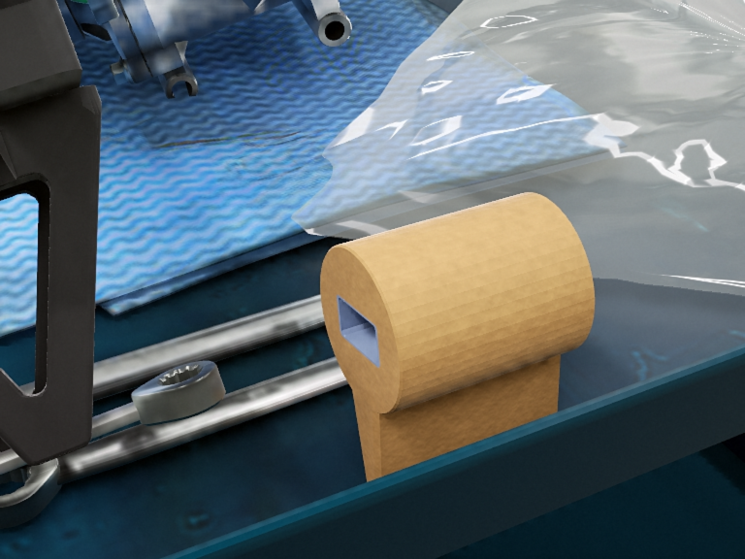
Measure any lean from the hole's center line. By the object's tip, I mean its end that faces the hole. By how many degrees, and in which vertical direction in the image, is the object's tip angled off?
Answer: 4° up
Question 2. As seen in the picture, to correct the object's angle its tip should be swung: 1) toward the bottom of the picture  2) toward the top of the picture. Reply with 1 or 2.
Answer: 1
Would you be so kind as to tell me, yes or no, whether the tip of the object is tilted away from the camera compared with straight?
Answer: No
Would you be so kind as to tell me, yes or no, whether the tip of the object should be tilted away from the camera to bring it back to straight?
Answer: Yes
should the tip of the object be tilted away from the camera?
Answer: yes
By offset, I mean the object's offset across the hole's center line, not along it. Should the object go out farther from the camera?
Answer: No
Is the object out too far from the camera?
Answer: Yes
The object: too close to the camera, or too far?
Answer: Too far
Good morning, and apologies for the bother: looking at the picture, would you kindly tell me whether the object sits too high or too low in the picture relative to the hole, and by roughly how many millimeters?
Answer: Too low, by 1 mm
